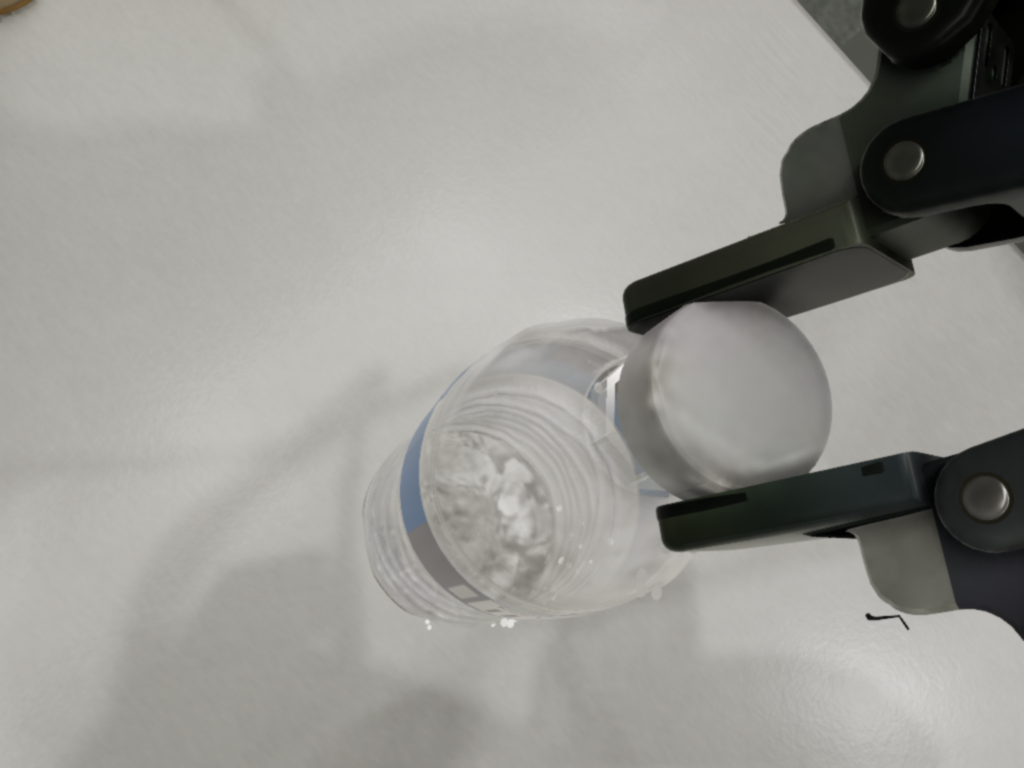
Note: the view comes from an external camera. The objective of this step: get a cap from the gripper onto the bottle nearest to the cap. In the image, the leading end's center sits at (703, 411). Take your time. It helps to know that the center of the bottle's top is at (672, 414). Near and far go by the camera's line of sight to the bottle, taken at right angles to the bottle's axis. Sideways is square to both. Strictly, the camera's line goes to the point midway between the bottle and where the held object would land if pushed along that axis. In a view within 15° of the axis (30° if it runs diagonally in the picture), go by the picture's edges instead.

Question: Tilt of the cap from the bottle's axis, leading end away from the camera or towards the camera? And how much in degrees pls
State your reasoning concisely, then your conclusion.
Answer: Leading end at (703, 411)
10 mm back along its center line: (738, 394)
If it were straight, that would be at (733, 396)
The difference has a component of 5.6 px away from the camera
At about 6.23 px/mm, that's 5.6 / 6.23 = 0.9 mm
Its tail end leans asin(0.9 / 10) = 5° that way, so its leading end points towards the camera
Final answer: towards, 5°
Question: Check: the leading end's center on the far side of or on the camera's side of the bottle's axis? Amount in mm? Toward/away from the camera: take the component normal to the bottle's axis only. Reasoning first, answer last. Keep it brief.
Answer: Leading end at (703, 411), bottle at (672, 414)
Gap along the axis ≈ 11.6 mm
Pushed straight on, it lands at (673, 426)
Its miss has a component of 5.3 px towards the camera
Scale that way ≈ 5.58 px/mm
Offset = 5.3 / 5.58 = 0.9 mm
Final answer: camera's side, 0.9 mm
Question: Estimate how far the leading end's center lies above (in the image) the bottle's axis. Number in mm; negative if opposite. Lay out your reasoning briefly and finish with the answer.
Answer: Leading end at (703, 411), bottle at (672, 414)
Gap along the axis ≈ 11.6 mm
Pushed straight on, it lands at (673, 426)
Its miss has a component of 11.8 px down in the image
Scale that way ≈ 6.19 px/mm
Offset = 11.8 / 6.19 = 1.9 mm
Final answer: -1.9
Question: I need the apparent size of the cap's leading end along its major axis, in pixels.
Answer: 197 px
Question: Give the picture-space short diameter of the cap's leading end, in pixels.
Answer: 165 px
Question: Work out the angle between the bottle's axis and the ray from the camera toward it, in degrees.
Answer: 26°
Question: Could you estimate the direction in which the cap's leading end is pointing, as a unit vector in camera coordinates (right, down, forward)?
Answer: [-0.32, 0.27, 0.91]
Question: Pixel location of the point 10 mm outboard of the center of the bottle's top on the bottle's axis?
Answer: (698, 400)
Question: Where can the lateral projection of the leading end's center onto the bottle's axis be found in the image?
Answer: (702, 398)
